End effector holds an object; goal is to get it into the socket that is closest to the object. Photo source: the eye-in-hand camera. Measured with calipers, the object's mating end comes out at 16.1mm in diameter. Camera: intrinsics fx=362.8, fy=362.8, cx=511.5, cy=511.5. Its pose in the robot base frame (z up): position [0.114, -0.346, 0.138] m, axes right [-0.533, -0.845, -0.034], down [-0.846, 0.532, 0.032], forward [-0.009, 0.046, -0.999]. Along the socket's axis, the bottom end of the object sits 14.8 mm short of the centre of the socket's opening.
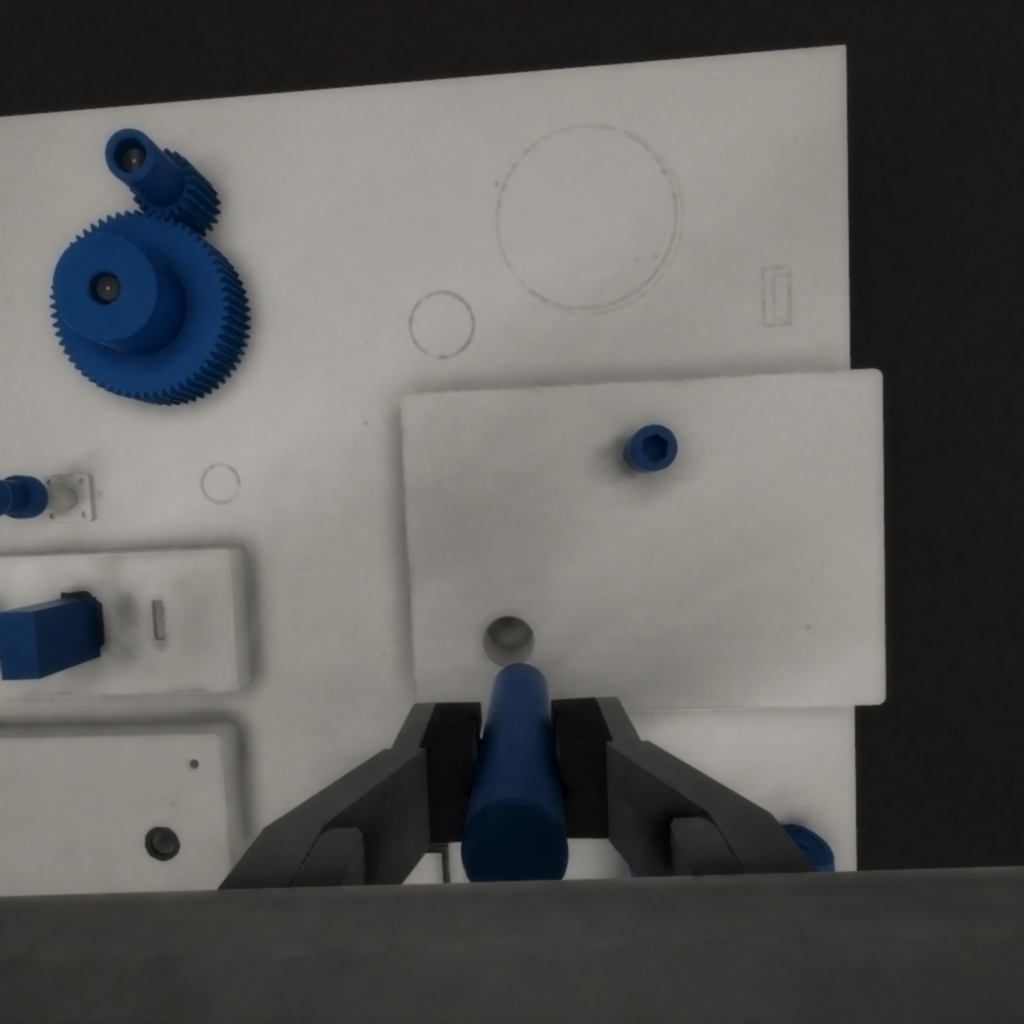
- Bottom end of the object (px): (520, 690)
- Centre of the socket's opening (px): (508, 642)
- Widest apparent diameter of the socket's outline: 52 px
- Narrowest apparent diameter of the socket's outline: 50 px
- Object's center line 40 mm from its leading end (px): (517, 800)
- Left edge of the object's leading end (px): (492, 688)
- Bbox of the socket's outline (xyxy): [483, 616, 534, 667]
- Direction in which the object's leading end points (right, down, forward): [0.04, 0.01, 1.00]
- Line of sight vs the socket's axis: 21.7°
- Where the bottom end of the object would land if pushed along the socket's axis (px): (520, 666)
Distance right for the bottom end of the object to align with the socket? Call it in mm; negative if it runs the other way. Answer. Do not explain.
-4.4
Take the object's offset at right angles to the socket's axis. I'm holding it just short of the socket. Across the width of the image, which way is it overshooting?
To the right.
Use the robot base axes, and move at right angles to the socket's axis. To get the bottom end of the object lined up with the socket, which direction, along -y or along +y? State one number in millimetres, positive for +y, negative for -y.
-1.0
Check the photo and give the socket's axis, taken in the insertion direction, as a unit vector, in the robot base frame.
[0.00, 0.00, -1.00]
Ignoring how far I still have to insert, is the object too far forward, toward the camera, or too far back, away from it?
It's too far back.
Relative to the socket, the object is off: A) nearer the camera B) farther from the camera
B
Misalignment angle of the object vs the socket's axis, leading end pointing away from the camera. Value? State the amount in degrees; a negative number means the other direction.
2.6
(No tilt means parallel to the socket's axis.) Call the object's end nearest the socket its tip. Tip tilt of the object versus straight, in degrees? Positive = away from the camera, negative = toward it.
+2.6°
